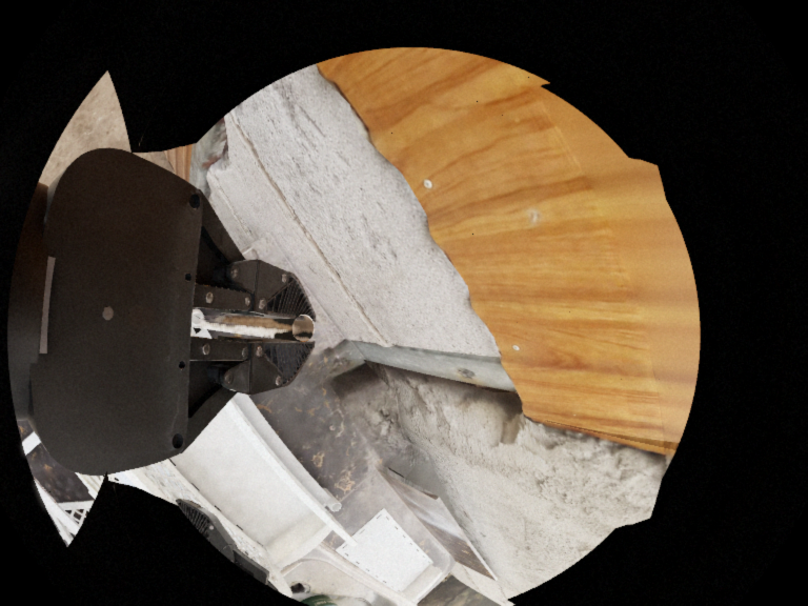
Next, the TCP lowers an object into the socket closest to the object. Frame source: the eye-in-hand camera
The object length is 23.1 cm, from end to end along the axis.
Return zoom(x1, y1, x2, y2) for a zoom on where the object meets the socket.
zoom(140, 260, 250, 370)
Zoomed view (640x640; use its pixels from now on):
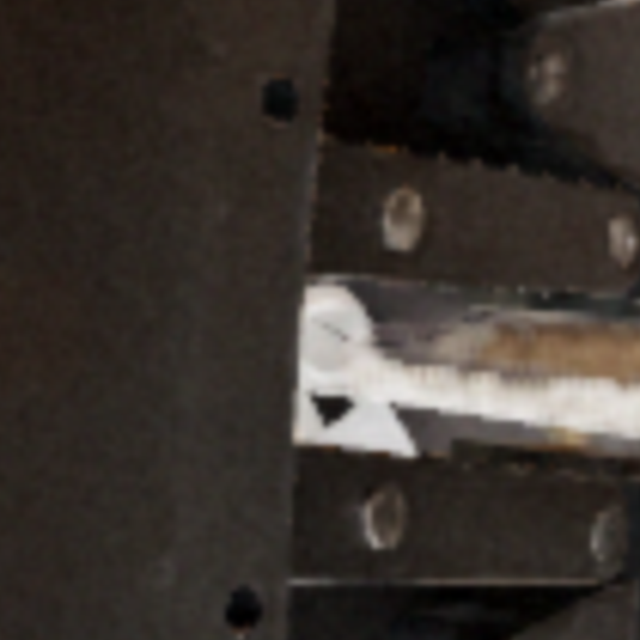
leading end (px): (372, 360)
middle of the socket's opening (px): (332, 347)
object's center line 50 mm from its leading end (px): (435, 365)
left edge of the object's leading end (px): (338, 362)
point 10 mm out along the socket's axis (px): (333, 351)
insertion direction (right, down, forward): [-0.64, -0.03, 0.77]
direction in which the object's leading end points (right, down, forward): [-0.78, 0.04, 0.63]
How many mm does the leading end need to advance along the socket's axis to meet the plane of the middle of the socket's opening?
Can't tell exactly when looking along the axis: about 0 to 22 mm. A side view would settle it.
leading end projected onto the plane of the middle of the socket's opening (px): (370, 357)
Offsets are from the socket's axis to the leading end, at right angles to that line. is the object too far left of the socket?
no
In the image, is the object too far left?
No
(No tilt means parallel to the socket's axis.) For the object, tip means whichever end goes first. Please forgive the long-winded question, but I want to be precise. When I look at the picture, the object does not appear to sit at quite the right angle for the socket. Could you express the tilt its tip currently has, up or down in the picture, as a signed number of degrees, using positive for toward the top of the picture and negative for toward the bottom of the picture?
-4°
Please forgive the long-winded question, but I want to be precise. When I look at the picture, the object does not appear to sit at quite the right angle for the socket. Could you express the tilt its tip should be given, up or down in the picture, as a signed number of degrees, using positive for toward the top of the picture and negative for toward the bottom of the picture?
+4°
